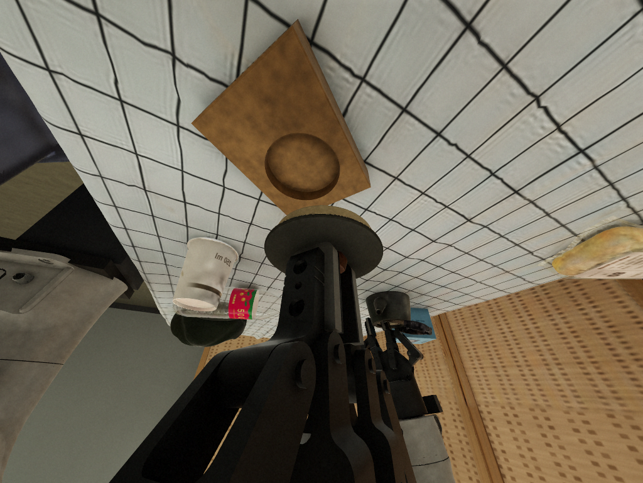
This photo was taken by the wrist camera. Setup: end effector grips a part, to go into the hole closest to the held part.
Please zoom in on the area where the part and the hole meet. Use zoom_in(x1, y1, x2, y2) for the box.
zoom_in(210, 60, 510, 360)
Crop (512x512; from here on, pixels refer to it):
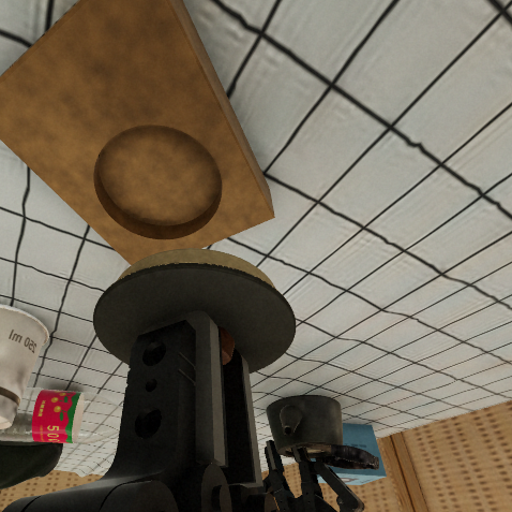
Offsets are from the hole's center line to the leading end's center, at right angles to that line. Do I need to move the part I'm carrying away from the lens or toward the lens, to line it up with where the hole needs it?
I need to move it away from the lens.
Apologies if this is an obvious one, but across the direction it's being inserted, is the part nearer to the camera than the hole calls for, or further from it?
nearer
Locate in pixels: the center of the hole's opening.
(158, 191)
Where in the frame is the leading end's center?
(194, 308)
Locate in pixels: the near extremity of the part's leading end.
(207, 246)
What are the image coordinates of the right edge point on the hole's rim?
(221, 198)
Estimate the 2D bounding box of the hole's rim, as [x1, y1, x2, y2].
[93, 124, 221, 239]
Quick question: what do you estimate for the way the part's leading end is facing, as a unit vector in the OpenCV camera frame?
[0.05, -0.79, 0.61]
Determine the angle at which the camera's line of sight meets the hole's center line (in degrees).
35
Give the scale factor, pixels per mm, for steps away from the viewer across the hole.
1.8
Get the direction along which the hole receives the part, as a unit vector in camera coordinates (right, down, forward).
[0.03, -0.80, 0.59]
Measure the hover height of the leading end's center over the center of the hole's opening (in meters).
0.0773
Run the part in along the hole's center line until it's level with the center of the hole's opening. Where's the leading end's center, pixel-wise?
(199, 173)
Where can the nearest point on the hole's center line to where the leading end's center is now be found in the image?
(138, 323)
